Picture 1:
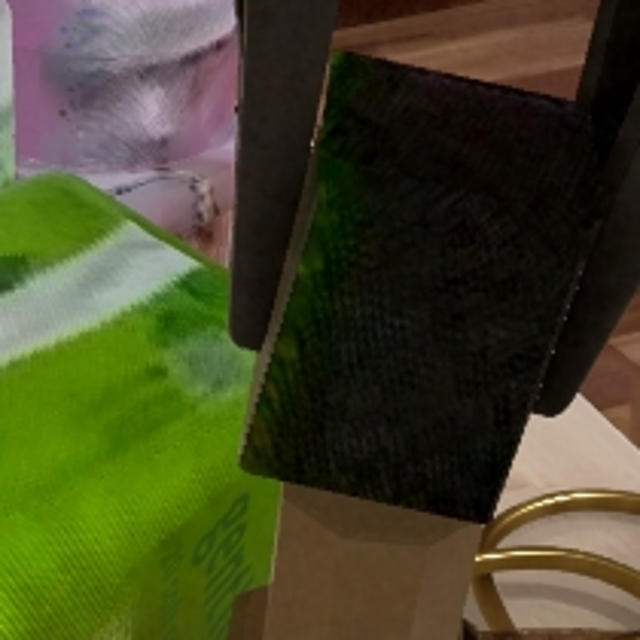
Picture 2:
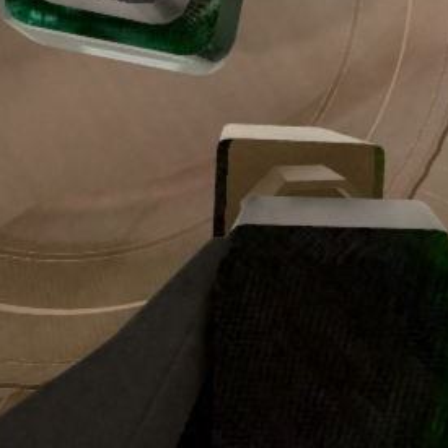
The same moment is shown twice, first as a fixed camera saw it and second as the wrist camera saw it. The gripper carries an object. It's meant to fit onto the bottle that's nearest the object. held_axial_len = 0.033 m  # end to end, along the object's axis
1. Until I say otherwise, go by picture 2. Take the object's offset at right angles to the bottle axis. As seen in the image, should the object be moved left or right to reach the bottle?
Left
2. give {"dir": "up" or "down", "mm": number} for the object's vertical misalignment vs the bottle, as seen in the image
{"dir": "down", "mm": 6.9}
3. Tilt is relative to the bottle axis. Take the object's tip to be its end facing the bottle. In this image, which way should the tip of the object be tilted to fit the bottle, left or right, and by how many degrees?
Left, 7 degrees
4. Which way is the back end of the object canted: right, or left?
It's canted left.
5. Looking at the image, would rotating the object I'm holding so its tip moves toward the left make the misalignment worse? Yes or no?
No
